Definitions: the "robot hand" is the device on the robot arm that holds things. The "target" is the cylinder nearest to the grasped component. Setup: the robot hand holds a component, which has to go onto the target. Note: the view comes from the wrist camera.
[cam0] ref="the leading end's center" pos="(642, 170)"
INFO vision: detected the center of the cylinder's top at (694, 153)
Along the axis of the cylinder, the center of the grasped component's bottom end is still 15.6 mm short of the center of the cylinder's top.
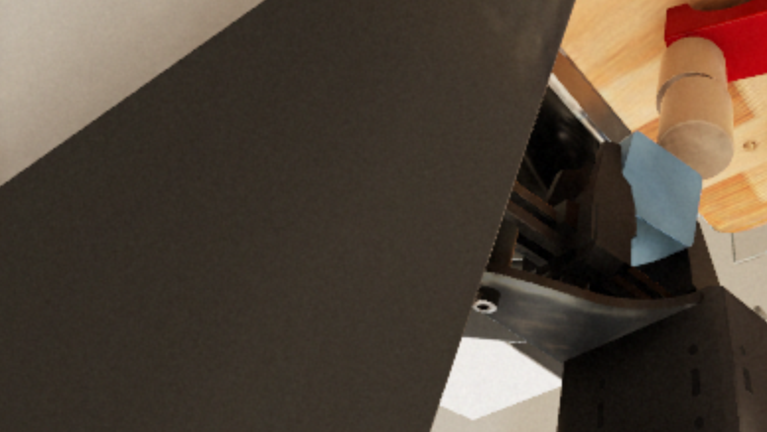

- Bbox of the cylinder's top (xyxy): [656, 122, 733, 182]
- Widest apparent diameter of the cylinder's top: 78 px
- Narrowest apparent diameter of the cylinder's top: 60 px
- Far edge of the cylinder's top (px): (691, 182)
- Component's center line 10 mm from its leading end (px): (637, 193)
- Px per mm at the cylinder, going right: 2.7
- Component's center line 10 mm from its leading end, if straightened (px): (640, 190)
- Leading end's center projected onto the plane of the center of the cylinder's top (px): (646, 142)
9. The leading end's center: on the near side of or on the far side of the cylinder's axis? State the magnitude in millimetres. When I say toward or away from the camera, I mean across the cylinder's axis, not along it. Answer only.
4 mm to the near side
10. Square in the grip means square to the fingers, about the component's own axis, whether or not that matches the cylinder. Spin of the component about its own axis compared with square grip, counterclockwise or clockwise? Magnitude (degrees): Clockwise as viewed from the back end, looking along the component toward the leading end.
10° counterclockwise
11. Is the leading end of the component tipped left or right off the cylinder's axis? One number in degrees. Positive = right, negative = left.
7
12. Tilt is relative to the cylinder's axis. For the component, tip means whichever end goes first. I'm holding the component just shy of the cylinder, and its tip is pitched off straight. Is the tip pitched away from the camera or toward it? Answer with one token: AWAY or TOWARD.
TOWARD
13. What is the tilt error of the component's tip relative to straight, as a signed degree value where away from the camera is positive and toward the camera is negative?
-11°
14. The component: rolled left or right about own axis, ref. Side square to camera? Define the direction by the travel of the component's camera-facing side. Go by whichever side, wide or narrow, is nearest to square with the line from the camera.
Right
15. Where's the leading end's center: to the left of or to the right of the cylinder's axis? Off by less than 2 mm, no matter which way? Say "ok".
Left
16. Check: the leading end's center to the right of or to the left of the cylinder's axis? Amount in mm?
18 mm left
